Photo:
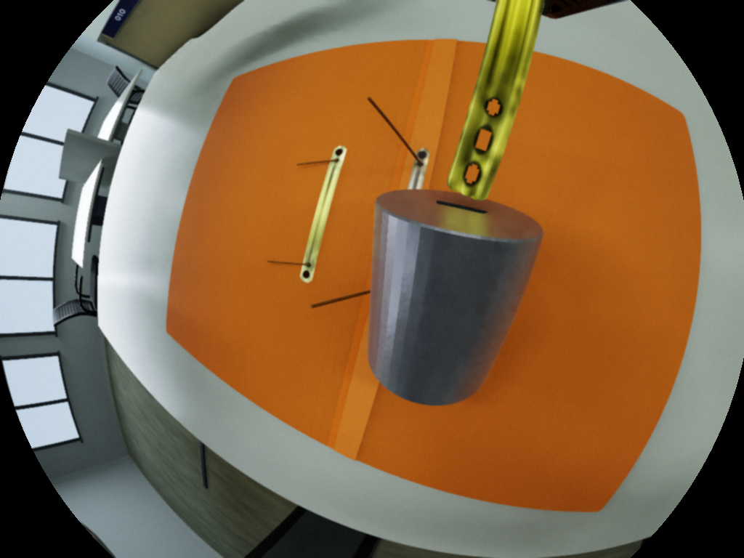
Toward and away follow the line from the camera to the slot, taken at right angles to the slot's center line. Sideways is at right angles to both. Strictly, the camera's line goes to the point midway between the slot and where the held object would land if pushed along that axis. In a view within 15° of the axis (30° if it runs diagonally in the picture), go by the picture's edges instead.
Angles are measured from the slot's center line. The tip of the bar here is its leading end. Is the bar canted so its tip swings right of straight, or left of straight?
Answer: Left
